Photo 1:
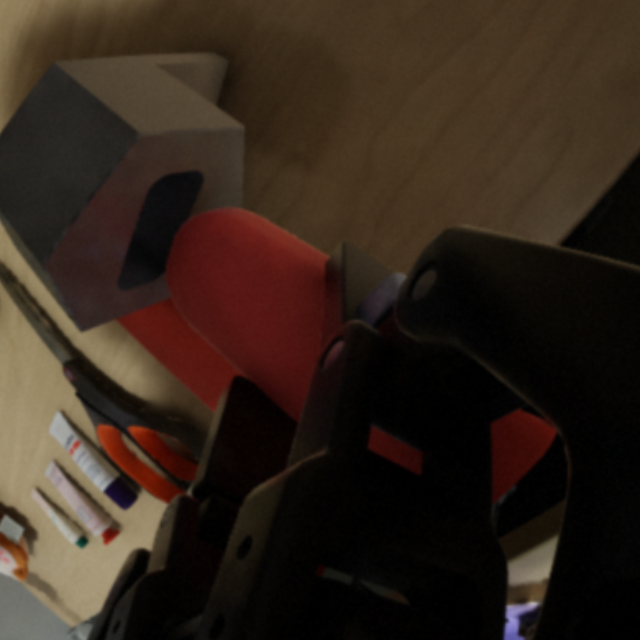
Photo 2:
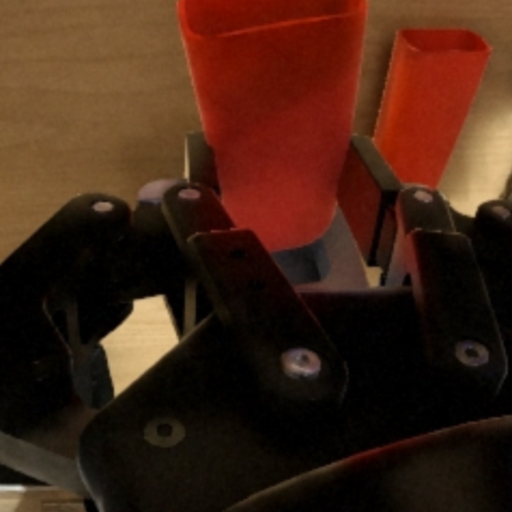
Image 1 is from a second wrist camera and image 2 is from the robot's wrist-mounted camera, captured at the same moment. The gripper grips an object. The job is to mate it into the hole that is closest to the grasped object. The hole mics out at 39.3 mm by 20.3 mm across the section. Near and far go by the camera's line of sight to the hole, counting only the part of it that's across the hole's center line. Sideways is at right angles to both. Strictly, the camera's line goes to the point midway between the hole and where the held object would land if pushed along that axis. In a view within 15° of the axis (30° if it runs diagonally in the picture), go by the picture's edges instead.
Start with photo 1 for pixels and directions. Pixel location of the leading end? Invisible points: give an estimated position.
[185, 243]
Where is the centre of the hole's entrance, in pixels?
[159, 233]
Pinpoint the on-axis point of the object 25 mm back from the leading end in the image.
[250, 292]
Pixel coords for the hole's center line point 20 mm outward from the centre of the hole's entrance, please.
[208, 280]
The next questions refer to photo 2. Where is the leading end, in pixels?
[280, 234]
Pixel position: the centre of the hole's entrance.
[274, 262]
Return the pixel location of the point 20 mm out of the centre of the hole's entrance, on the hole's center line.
[280, 235]
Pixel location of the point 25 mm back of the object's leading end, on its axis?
[280, 196]
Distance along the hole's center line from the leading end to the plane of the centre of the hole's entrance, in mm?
2.7 mm
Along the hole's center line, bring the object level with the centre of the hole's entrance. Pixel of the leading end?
[280, 237]
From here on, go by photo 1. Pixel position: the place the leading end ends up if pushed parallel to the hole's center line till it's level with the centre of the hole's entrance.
[179, 237]
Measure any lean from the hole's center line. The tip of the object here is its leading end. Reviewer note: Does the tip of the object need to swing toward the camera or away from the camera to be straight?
The tip needs to swing 3° toward the camera.
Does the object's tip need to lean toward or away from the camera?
It needs to lean toward the camera.
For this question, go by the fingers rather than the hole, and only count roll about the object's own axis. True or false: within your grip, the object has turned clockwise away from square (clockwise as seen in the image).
False
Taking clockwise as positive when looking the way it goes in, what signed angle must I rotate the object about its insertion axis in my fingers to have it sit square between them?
7°
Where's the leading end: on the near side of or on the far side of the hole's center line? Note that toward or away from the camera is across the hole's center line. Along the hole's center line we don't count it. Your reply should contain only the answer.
Far side
